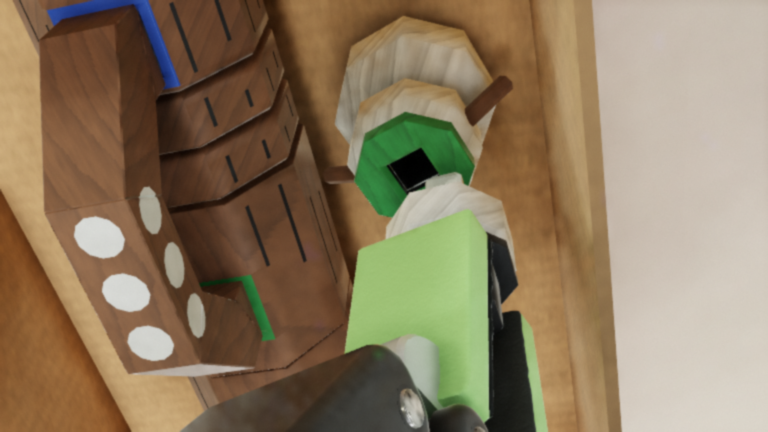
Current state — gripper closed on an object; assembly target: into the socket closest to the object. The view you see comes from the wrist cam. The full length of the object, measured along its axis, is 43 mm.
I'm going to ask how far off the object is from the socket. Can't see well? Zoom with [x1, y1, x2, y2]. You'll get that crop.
[330, 80, 540, 290]
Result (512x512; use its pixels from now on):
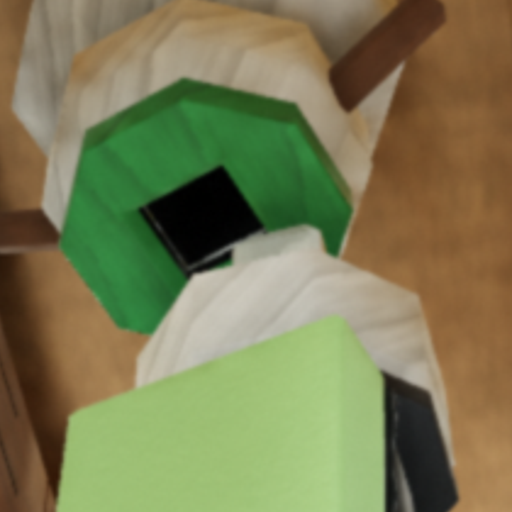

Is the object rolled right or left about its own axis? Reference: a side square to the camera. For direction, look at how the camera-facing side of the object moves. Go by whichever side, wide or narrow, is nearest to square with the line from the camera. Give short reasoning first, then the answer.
Across its leading end, its midline runs from [250, 261] to [321, 244]
Square to the camera, that would run from [249, 254] to [323, 251]
So it's rolled about 13° left
So: left

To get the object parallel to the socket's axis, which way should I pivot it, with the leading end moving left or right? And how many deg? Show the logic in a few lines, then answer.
Leading end at [286, 253]
10 mm back along its center line: [288, 320]
If it were straight, that would be at [289, 313]
The difference has a component of 0.3 px left
At about 11.56 px/mm, that's 0.3 / 11.56 = 0.0 mm
Its tail end leans asin(0.0 / 10) = 0° that way
So: 0 deg

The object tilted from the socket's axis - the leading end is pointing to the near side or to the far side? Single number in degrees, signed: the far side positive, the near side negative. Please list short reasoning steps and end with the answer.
If it were straight, the object would be seen about 31° from end-on
It's seen about 36° from end-on
Its tail end leans 36 - 31 = 5° to the far side, so its leading end points to the near side
So: -5

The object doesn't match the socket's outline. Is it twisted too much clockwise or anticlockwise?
clockwise

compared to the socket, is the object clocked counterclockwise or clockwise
clockwise

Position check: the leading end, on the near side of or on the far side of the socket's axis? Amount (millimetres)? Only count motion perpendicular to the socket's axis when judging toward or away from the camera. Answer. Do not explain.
far side, 2.1 mm

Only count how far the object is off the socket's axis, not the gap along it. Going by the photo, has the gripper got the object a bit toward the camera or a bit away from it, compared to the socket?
A bit away from the camera, 2.1 mm.
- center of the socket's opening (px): [204, 231]
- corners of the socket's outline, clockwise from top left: [126, 213], [225, 162], [282, 248], [185, 296]
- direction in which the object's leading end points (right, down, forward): [0.04, -0.62, 0.79]
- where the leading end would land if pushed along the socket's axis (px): [285, 248]
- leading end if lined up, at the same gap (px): [204, 235]
